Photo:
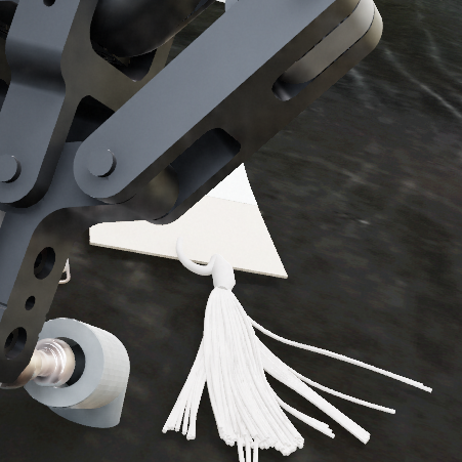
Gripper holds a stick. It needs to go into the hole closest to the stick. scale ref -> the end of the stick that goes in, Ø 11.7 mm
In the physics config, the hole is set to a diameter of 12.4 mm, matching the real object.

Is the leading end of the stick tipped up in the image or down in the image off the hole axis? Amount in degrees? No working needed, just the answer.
6° up

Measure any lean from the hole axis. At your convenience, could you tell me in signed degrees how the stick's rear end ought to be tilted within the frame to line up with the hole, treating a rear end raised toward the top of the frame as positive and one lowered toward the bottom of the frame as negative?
+6°

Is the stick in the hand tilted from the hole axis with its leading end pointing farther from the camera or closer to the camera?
closer

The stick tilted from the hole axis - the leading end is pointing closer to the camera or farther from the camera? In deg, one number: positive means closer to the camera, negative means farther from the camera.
15

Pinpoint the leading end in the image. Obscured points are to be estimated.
(56, 362)

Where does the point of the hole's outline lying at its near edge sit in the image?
(85, 367)

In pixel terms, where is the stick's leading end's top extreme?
(60, 338)

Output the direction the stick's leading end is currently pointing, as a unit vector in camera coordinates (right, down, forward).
[0.35, 0.06, 0.94]

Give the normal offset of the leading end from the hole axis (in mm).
0
